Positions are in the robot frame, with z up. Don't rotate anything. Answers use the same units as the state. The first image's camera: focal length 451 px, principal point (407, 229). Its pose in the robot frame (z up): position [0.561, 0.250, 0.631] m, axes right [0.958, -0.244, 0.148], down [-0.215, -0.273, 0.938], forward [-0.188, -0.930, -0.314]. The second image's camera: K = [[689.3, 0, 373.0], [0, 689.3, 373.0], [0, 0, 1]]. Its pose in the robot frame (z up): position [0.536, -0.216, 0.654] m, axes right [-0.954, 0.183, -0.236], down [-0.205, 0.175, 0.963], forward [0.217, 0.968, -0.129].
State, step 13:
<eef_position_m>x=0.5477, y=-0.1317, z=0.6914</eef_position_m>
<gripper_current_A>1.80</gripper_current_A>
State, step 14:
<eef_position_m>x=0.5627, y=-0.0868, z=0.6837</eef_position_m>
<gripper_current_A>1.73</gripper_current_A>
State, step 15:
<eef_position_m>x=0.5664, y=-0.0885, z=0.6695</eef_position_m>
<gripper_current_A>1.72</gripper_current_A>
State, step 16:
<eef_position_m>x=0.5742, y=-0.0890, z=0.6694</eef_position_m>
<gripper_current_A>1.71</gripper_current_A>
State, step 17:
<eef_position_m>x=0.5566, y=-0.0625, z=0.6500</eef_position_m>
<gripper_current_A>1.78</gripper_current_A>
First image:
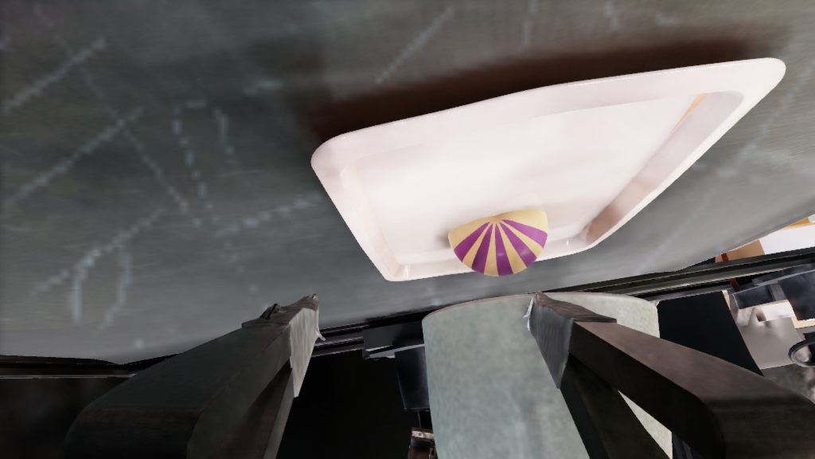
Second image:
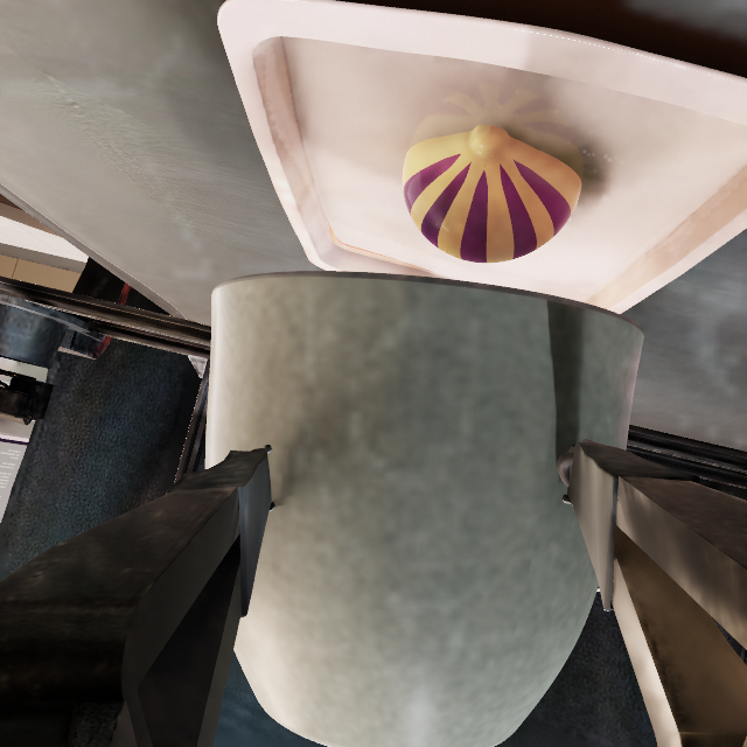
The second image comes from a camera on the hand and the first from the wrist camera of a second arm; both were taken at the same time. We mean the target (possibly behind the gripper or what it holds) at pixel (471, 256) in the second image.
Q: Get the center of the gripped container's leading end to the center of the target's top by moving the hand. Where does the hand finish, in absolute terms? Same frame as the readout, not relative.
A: x=0.5479, y=-0.0523, z=0.6249
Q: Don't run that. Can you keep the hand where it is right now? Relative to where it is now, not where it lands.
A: x=0.0000, y=0.0000, z=0.0000
